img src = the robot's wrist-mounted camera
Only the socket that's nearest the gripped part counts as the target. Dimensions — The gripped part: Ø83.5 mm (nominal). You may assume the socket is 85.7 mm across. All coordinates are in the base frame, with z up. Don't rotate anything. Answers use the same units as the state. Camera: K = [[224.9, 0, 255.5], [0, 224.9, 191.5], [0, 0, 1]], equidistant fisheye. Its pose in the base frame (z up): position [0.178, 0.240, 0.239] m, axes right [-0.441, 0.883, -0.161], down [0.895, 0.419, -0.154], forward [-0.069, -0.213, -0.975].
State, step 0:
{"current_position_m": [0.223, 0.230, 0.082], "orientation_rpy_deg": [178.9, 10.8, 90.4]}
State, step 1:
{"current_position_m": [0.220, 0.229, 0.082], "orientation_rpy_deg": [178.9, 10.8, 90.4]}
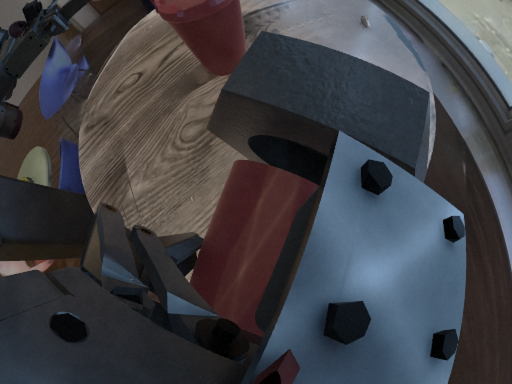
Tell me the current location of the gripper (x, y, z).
[0.220, 0.229, 0.082]
